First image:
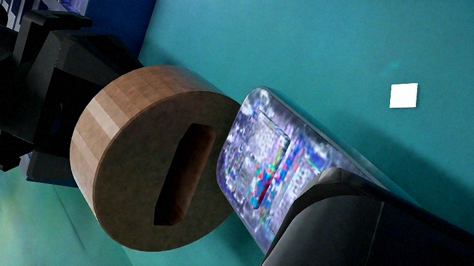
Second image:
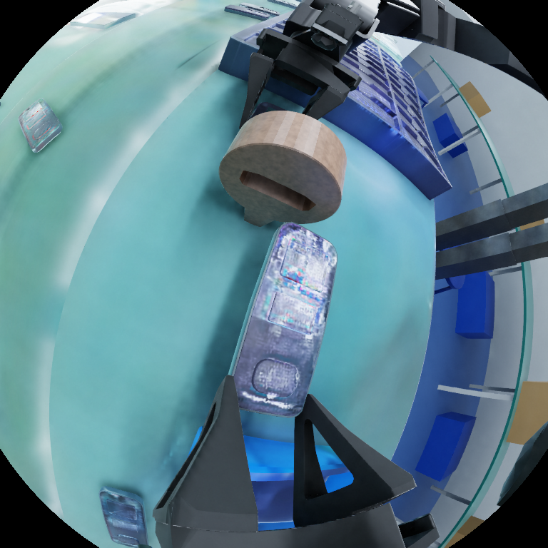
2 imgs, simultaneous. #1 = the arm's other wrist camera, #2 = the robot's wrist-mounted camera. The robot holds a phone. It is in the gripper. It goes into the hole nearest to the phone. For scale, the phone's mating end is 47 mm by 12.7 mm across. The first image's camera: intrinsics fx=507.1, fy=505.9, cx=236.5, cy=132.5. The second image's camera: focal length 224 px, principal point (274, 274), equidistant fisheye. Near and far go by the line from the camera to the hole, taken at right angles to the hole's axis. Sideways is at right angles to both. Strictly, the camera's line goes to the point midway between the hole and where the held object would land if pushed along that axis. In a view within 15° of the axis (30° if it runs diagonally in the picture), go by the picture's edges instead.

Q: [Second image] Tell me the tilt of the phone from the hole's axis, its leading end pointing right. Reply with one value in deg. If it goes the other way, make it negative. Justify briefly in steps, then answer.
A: Leading end at (310, 234)
50 mm back along its center line: (292, 303)
If it were straight, that would be at (291, 305)
The difference has a component of 0.9 px left
At about 1.64 px/mm, that's 0.9 / 1.64 = 0.5 mm
Its rear end leans asin(0.5 / 50) = 1° that way, so its leading end points right
Answer: 1

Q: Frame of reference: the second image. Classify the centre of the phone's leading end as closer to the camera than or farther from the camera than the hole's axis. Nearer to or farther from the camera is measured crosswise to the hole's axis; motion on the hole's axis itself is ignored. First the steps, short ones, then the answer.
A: The second image: leading end at (310, 234), hole at (277, 191)
The first image: leading end at (239, 129), hole at (183, 176)
Let g be the gap along the axis, d the offset away from the second image's camera, and s the offset to the right in the second image
s ≈ 28.4 mm
In the second image it looks 20.0 mm out along the axis: 0.82 g + 0.57 d - 0.07 s = 20.0
In the first image it looks 30.2 mm across the axis (right is positive): 0.8 d + 0.6 s = 30.2
Solving: g = 15.4 mm, d = 16.4 mm
Answer: farther

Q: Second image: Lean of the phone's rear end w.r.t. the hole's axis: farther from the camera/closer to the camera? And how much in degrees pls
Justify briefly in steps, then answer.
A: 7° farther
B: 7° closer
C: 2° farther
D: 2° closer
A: If it were straight, the phone would be seen about 63° from end-on
It's seen about 56° from end-on
Its rear end leans 63 - 56 = 7° closer to the camera, so its leading end points farther from the camera
Answer: B

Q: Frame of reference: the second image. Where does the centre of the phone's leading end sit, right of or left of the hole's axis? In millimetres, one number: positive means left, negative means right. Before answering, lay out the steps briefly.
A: Leading end at (310, 234), hole at (277, 191)
Gap along the axis ≈ 15.3 mm
Pushed straight in, it lands at (314, 215)
Its miss has a component of 42.1 px right
Scale that way ≈ 1.48 px/mm
Offset = 42.1 / 1.48 = 28.4 mm
Answer: -28.4

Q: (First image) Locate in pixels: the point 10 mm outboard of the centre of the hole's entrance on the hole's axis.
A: (194, 188)

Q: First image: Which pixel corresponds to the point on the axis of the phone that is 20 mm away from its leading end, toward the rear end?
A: (260, 152)

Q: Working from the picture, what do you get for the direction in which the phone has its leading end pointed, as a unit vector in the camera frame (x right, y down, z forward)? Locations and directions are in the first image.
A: [-0.41, -0.46, 0.79]

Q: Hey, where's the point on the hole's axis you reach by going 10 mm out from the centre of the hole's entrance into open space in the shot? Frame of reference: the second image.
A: (273, 203)

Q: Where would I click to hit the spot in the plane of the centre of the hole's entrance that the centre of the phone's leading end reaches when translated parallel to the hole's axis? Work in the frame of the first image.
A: (220, 114)

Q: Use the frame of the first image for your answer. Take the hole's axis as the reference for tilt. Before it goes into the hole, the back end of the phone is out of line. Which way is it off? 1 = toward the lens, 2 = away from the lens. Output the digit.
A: 1
